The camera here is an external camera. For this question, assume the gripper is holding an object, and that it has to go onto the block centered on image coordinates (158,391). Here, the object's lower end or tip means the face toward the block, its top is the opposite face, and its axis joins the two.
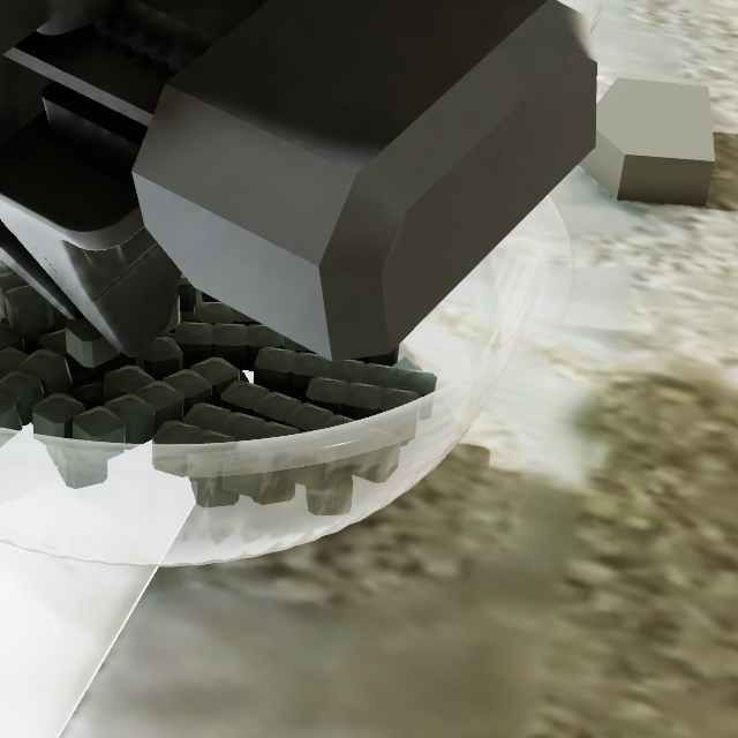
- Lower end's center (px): x=124, y=336
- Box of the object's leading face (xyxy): [63, 304, 184, 370]
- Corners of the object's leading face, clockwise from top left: x=63, y=348, x=159, y=304, x=184, y=324, x=88, y=370
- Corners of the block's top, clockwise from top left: x=68, y=415, x=217, y=351, x=244, y=369, x=95, y=436
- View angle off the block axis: 55.1°
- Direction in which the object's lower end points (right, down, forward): [-0.04, 0.77, 0.64]
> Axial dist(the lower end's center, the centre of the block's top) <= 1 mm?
No
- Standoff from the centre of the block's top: 10.9 mm
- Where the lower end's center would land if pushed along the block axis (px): x=124, y=381
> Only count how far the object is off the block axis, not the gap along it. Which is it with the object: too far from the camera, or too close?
Too far from the camera, 3.5 mm.
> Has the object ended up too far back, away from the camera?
Yes
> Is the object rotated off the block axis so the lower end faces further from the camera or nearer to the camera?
Further
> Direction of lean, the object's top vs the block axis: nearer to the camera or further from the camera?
Nearer
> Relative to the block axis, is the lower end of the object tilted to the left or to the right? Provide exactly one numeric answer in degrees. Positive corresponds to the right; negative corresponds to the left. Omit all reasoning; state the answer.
3.0
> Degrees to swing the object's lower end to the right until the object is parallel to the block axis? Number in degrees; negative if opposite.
-3.0
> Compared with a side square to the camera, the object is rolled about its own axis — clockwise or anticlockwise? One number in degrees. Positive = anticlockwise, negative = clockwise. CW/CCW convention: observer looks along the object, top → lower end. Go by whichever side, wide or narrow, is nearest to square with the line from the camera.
33.4
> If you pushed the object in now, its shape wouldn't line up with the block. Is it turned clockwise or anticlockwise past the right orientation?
It's turned clockwise past it.
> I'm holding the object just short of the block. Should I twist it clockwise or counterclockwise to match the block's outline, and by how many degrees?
Counterclockwise, 2.0 degrees.
